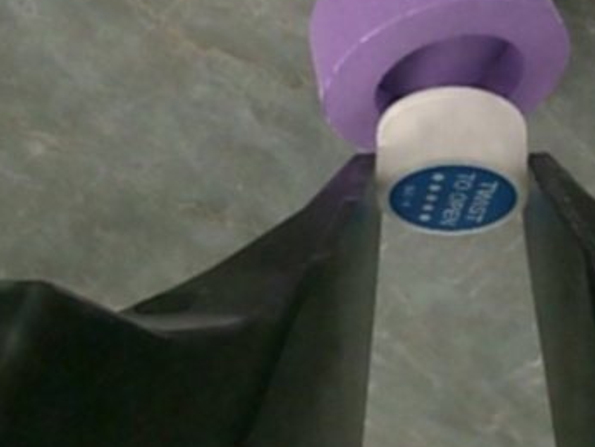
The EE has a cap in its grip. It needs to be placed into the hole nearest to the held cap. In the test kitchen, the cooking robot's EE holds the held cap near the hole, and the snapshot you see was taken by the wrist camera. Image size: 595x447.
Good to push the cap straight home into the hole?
Not yet. Swing the cap's rear end 13.6 deg to the right and 6.9 deg further from the camera, pivoting on its leading end. Shift the cap 3 mm to the right and 4 mm nearer to the camera. Then slide it straight in.
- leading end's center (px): (451, 133)
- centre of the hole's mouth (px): (450, 85)
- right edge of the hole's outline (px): (524, 61)
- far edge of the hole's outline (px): (462, 123)
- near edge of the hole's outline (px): (436, 40)
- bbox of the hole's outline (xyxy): [373, 34, 524, 130]
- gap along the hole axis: 9 mm
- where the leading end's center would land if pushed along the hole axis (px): (440, 99)
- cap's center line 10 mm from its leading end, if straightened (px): (465, 175)
